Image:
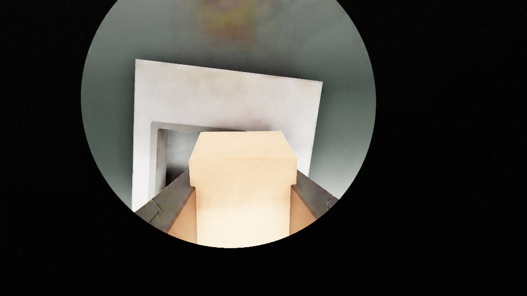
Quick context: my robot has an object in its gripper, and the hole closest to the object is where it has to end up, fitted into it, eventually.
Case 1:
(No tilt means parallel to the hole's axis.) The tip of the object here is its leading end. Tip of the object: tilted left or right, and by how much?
Left by 2°
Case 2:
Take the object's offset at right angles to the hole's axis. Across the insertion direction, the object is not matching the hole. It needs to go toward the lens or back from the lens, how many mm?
Back from the lens, 5.9 mm.
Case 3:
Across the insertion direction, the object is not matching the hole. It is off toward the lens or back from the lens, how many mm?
Toward the lens, 5.9 mm.
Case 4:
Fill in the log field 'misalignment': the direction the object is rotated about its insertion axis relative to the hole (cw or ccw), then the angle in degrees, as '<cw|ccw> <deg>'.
ccw 6
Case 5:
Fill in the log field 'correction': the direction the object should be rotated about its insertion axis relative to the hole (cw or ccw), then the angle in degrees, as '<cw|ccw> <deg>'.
cw 6
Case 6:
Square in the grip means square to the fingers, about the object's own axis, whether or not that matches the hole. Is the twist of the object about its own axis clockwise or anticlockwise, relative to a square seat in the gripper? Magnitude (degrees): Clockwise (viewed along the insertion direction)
anticlockwise, 1 degree
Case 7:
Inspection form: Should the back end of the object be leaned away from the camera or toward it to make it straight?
The back end should be leaned 5° toward the camera.
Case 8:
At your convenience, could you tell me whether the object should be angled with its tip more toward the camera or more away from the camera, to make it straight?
Away
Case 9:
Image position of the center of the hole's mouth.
(196, 171)
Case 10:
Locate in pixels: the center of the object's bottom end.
(242, 168)
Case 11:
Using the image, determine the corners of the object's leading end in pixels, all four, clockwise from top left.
(200, 131), (282, 130), (279, 202), (204, 204)
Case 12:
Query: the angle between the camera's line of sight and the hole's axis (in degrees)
19 degrees
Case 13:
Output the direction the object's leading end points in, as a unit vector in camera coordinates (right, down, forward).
[-0.09, -0.31, 0.95]
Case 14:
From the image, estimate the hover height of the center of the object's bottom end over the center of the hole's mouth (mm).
2.4 mm
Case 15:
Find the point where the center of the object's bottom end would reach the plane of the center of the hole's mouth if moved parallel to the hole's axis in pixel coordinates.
(242, 167)
